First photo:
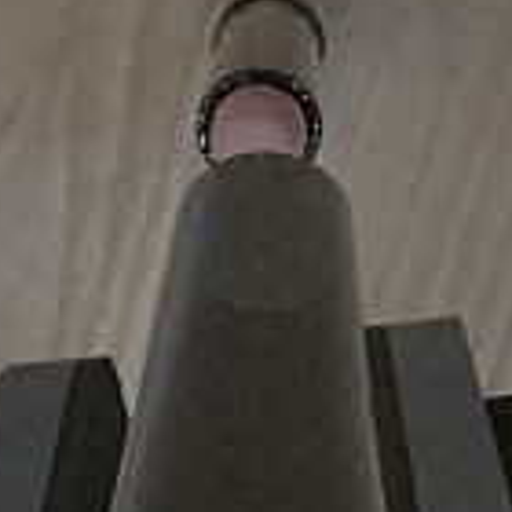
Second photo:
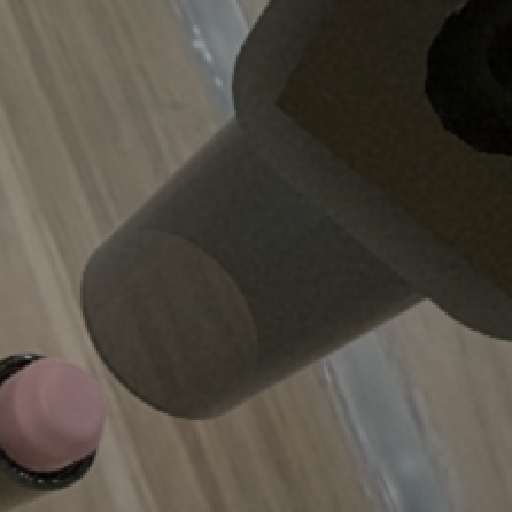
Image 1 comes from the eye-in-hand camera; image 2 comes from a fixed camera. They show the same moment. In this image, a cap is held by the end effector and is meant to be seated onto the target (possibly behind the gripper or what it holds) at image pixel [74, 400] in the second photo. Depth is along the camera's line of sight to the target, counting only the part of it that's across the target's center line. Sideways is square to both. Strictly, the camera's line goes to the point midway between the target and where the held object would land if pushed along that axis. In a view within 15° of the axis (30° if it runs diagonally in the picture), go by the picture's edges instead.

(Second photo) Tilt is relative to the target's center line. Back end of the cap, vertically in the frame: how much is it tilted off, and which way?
4°, up
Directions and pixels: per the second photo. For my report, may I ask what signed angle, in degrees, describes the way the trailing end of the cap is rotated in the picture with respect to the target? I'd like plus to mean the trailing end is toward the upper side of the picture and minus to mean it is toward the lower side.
+4°
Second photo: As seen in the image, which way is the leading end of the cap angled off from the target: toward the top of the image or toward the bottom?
bottom
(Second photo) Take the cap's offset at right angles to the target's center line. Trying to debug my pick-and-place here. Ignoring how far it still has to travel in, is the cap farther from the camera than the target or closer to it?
Closer
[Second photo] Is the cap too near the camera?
Yes
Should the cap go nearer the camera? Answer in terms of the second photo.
No
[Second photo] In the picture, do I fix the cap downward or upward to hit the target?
Fix it downward in the picture.
